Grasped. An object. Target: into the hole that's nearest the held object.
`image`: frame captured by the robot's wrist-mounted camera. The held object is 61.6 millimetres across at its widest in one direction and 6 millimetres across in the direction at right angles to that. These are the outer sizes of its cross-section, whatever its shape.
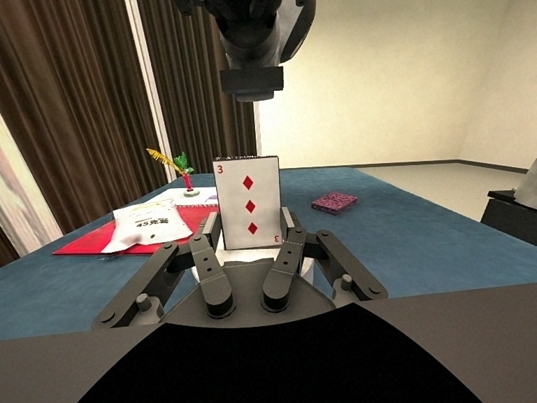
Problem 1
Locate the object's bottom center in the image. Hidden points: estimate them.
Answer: [253, 246]
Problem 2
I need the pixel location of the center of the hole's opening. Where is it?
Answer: [253, 246]
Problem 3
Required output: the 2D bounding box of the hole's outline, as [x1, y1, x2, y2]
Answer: [223, 243, 285, 250]
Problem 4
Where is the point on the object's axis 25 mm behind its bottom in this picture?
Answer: [251, 224]
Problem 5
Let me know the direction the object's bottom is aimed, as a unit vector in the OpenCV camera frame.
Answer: [0.05, 0.95, 0.29]
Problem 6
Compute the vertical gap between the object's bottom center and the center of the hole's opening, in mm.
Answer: 0.5
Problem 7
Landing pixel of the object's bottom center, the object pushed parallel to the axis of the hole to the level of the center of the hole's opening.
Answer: [253, 246]
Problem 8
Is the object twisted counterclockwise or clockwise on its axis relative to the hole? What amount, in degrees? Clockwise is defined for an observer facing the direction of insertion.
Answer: 5 degrees counterclockwise
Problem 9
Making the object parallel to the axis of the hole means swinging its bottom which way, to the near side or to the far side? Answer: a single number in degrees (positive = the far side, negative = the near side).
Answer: 4
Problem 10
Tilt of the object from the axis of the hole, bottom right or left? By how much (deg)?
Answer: 1 degree left
